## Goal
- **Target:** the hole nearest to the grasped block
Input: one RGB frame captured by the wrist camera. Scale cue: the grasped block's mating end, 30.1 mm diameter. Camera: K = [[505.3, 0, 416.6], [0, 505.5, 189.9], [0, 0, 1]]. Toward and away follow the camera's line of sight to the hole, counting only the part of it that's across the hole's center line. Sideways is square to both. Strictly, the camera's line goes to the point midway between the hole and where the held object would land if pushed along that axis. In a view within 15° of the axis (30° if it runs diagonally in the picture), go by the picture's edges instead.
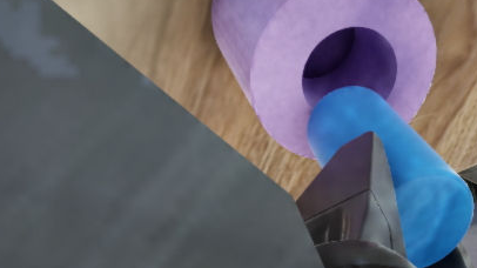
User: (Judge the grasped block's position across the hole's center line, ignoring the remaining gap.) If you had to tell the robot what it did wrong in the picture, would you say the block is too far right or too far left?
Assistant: I'd say it's too far left.
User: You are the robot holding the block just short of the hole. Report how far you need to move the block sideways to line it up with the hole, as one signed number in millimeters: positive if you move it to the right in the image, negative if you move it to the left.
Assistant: +11.2 mm
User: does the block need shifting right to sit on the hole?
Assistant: yes
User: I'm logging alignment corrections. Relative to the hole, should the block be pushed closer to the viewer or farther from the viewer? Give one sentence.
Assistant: It should be pushed closer to the viewer.
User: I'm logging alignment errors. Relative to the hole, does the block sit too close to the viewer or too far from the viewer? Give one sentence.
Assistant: It sits too far from the viewer.
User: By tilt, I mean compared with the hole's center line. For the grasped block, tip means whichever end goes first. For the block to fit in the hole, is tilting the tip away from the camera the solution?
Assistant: No
